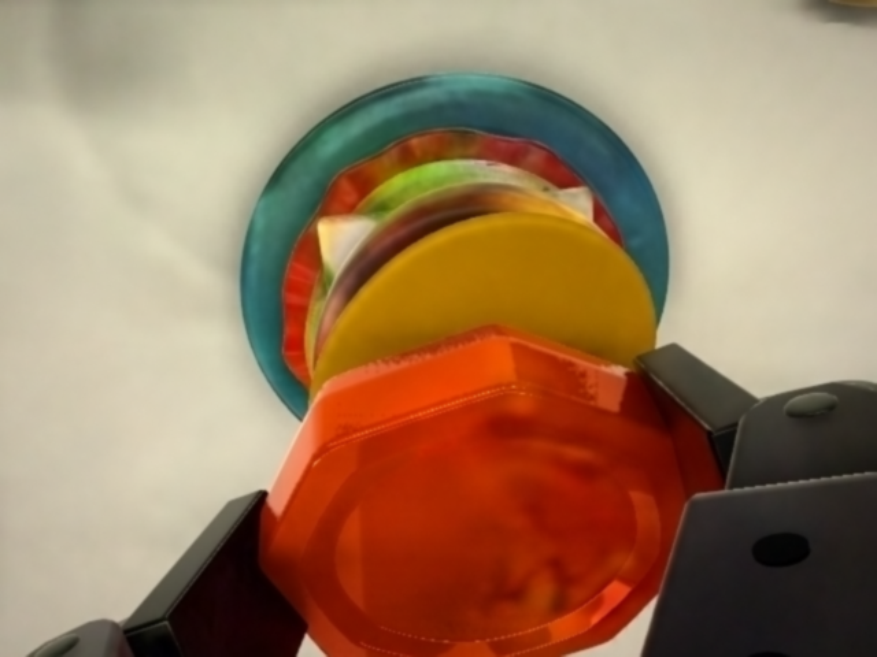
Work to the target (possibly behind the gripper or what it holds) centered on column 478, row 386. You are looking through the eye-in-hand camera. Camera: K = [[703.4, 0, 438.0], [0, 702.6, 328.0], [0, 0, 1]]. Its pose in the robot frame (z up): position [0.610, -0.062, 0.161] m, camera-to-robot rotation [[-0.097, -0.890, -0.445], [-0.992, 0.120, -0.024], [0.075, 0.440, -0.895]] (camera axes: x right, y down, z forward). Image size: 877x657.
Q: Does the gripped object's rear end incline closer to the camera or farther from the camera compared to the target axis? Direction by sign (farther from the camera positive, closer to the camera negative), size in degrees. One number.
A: 8
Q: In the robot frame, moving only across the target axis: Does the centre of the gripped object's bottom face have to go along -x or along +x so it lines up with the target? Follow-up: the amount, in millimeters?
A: +x, 5.9 mm
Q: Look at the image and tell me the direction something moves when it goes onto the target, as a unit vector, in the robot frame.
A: [0.00, 0.00, -1.00]
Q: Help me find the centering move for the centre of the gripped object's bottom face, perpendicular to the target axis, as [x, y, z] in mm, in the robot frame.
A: [5.9, -4.0, 0.0]
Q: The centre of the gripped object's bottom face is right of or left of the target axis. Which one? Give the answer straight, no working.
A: left
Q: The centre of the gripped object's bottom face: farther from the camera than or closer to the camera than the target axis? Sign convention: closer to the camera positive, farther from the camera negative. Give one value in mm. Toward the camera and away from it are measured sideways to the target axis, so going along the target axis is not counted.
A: -5.4
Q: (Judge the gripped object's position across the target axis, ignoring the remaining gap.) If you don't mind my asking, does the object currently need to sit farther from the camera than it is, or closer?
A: closer
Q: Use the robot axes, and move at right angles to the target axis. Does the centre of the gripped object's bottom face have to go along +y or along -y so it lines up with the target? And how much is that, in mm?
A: -y, 4.0 mm
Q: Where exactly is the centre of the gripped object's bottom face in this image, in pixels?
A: [472, 485]
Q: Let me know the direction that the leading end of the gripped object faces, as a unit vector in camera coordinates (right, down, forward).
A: [-0.10, -0.56, 0.82]
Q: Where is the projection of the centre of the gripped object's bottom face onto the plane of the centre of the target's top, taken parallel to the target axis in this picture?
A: [459, 415]
